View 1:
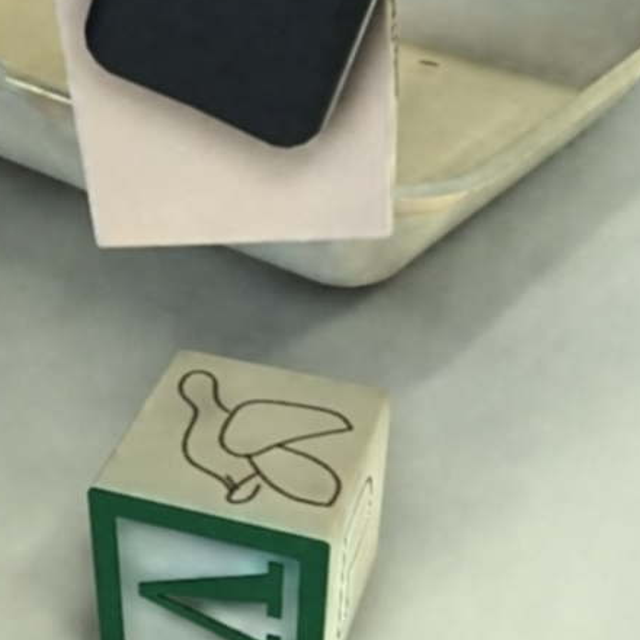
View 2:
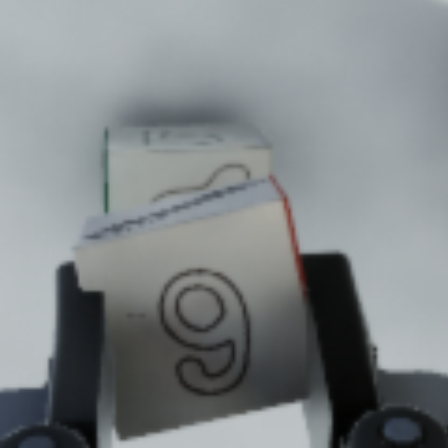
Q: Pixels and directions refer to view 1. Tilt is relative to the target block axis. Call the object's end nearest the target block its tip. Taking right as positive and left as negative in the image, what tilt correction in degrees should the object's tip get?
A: -6°

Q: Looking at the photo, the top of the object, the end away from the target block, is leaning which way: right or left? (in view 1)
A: left

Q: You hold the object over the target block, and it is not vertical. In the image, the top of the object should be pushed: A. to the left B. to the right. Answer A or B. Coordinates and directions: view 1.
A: B

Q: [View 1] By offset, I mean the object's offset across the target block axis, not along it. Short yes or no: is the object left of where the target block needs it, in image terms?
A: No

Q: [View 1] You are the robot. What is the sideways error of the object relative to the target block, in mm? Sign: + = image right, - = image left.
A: +0.8 mm

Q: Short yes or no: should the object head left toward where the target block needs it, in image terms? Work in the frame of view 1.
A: Yes

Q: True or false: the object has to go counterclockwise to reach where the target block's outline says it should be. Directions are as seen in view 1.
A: False.

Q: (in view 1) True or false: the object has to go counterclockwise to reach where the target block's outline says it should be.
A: False.
